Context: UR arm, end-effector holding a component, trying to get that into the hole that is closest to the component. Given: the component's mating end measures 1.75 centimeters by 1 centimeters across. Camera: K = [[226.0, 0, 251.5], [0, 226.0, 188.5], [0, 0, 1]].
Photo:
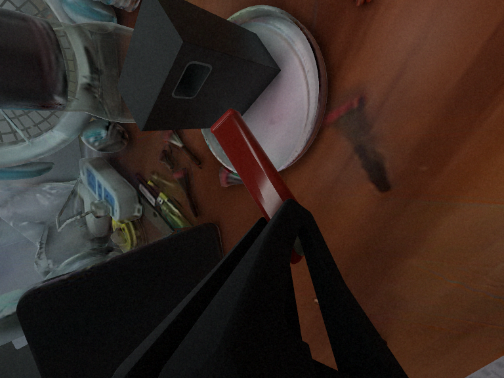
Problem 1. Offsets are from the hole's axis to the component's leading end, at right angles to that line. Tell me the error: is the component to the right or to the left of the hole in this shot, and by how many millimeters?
To the right, 4 millimeters
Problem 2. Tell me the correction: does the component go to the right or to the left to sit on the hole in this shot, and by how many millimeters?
To the left, 4 millimeters
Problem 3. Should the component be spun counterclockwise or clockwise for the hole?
Counterclockwise
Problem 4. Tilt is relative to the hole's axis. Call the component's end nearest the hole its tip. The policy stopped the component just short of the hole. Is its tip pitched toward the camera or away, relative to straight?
Its tip is pitched away from the camera.
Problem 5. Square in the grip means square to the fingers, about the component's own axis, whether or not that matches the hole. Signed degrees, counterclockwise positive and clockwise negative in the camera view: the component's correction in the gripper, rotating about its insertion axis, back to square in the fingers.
15°
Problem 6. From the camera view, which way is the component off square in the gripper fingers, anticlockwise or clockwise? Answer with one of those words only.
clockwise
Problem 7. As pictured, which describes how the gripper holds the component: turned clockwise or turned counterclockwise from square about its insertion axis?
It's held turned clockwise from square.
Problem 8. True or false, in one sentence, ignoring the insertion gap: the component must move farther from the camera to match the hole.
False, it must not move farther from the camera.
